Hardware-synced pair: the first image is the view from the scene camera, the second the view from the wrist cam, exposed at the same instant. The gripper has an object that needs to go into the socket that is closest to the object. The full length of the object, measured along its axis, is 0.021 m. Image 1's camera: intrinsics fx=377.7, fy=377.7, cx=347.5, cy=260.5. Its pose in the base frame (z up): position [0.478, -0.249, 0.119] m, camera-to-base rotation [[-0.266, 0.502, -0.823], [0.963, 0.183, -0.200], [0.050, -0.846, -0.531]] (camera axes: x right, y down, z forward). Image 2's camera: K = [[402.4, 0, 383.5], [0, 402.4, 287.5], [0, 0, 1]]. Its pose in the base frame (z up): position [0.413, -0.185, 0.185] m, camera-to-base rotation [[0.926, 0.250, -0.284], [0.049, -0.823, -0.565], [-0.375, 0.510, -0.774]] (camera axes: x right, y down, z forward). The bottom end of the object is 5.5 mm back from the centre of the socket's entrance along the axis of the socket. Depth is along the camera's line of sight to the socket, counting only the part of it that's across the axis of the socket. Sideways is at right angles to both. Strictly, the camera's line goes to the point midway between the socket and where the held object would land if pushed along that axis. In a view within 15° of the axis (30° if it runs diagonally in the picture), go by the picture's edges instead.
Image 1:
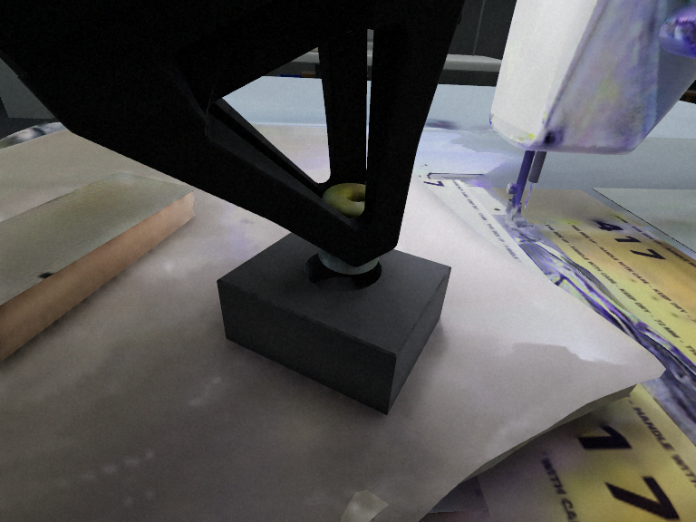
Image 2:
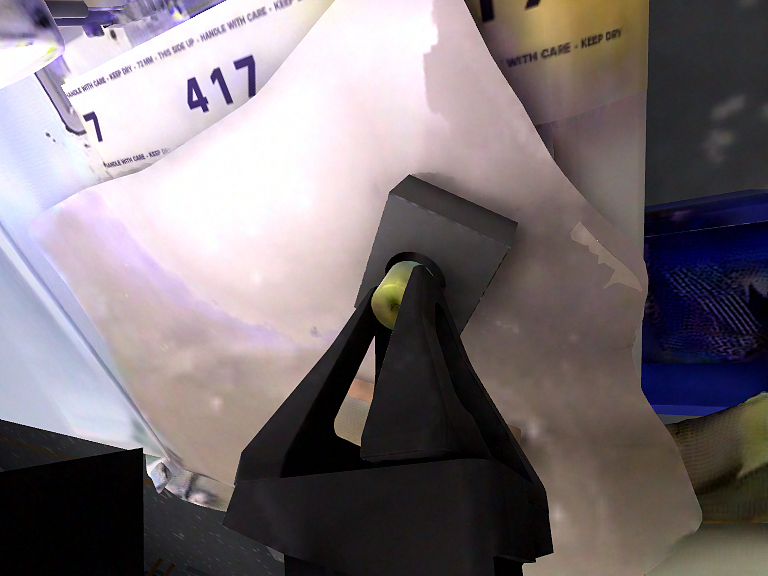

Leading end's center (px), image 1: (348, 254)
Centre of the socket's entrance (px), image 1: (343, 267)
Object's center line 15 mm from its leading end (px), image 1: (355, 214)
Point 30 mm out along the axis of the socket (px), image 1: (347, 181)
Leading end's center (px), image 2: (411, 283)
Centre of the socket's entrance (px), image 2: (414, 279)
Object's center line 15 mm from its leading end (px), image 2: (400, 301)
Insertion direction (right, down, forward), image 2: [0.37, -0.51, 0.77]
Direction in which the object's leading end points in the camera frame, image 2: [0.31, -0.44, 0.84]
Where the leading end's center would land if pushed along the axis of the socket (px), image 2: (415, 276)
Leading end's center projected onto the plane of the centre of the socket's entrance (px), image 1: (347, 269)
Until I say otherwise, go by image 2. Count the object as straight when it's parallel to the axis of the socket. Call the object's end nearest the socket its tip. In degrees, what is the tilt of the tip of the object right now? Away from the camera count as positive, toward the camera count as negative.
+6°
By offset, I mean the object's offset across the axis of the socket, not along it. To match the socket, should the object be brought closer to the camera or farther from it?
Farther
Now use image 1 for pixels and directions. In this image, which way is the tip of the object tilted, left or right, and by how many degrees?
Left, 5 degrees
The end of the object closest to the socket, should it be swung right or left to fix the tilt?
It should be swung right.
